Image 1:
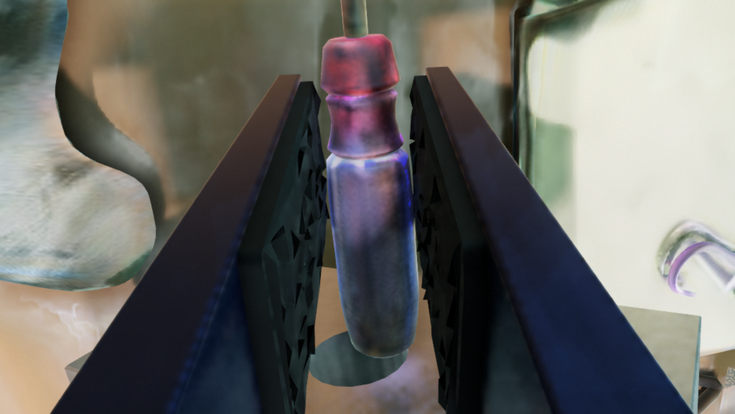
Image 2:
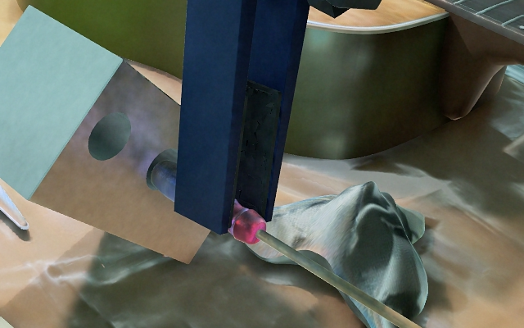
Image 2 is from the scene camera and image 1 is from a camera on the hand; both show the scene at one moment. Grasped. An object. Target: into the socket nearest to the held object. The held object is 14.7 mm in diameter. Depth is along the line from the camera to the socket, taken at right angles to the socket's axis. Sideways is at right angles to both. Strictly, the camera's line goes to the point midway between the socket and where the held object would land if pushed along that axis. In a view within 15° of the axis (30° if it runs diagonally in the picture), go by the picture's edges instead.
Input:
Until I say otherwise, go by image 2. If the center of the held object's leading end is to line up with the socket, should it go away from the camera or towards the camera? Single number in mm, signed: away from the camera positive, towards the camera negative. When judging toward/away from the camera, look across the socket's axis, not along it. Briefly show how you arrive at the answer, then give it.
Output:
Image 2: leading end at (160, 172), socket at (164, 169)
Image 1: leading end at (383, 342), socket at (357, 354)
Let g be the gap along the axis, d the offset away from image 2's camera, and s the offset downward in image 2
s ≈ 1.7 mm
In image 2 it looks -0.7 mm out along the axis: 0.81 g + 0.59 d = -0.7
In image 1 it looks 5.3 mm across the axis (right is positive): -0.77 d + 0.64 s = 5.3
Solving: g = 3.1 mm, d = -5.5 mm
Final answer: +5.5
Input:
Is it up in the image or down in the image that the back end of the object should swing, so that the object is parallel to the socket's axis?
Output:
down
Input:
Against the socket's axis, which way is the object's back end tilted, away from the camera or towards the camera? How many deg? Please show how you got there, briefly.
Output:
If it were straight, the object would be seen about 54° from end-on
It's seen about 48° from end-on
Its back end leans 54 - 48 = 6° towards the camera, so its leading end points away from the camera
Final answer: towards, 6°
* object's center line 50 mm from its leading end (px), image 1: (360, 82)
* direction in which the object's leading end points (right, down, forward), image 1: [0.09, 0.92, 0.38]
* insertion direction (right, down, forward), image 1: [0.14, 0.94, 0.30]
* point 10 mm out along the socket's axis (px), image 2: (180, 180)
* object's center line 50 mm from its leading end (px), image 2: (245, 224)
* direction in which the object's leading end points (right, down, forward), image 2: [-0.72, -0.39, 0.57]
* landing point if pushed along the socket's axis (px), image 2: (155, 168)
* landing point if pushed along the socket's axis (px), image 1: (385, 355)
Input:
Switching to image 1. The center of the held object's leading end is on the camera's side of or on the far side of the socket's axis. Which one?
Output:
camera's side
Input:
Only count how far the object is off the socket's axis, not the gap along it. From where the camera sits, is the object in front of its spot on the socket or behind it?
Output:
in front
